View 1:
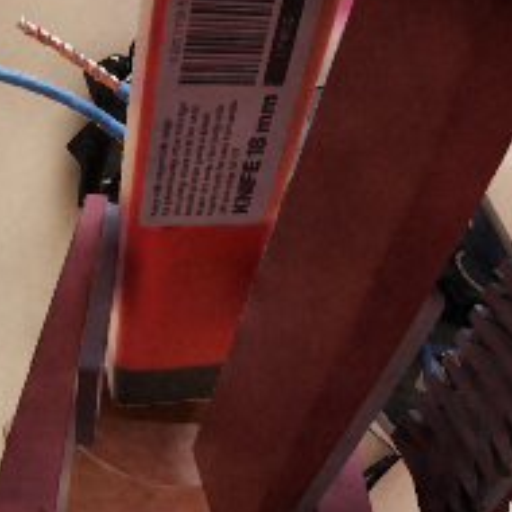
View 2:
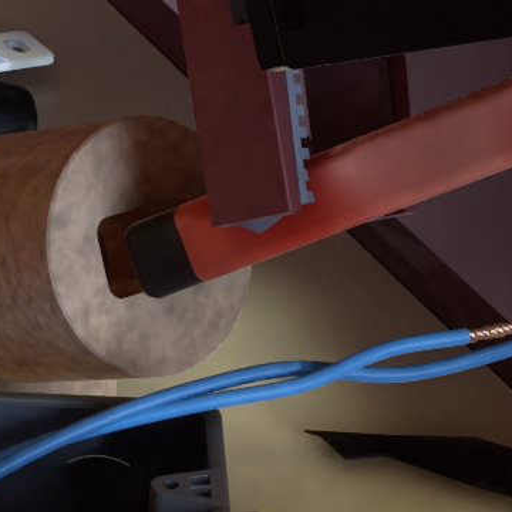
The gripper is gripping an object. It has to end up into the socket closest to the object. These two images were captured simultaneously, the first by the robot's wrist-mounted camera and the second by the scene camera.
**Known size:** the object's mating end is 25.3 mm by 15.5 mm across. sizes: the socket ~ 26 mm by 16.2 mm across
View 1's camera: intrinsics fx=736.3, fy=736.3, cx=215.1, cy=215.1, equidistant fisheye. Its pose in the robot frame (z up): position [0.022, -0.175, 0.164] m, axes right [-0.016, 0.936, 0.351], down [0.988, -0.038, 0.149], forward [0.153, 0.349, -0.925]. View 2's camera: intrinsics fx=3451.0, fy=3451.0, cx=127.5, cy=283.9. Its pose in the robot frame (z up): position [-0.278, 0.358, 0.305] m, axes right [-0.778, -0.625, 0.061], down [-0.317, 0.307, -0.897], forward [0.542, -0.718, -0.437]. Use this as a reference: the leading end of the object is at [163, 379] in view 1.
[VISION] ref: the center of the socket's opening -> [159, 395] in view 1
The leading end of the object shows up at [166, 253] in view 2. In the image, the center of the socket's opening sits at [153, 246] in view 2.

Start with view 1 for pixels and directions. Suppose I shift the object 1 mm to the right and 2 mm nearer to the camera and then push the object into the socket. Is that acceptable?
No. Swing the object's tail end 6° to the right and 15° further from the camera, pivoting on its leading end. Then make that move, and slide it straight in.
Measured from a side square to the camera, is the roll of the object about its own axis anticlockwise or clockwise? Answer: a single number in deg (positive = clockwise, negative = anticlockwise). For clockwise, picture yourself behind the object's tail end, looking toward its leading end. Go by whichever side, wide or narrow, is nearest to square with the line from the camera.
-19
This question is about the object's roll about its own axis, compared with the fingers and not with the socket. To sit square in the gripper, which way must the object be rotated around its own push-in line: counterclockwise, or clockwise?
It must be rotated clockwise, by 13 degrees.
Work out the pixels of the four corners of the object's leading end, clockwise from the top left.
[105, 356], [208, 349], [222, 401], [113, 411]
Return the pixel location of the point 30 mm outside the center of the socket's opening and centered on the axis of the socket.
[201, 293]
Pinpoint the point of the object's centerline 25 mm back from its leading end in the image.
[176, 308]
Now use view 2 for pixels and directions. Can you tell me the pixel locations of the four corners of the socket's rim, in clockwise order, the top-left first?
[93, 220], [194, 190], [211, 270], [112, 302]
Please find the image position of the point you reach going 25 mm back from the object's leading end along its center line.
[260, 217]
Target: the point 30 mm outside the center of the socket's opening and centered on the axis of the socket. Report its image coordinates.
[251, 236]
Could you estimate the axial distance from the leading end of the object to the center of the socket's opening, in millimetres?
4
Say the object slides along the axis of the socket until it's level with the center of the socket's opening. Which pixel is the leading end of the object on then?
[155, 254]
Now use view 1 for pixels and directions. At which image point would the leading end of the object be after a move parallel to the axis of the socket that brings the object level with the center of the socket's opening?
[158, 390]
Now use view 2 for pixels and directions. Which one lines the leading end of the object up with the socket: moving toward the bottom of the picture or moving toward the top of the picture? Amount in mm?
2 mm up
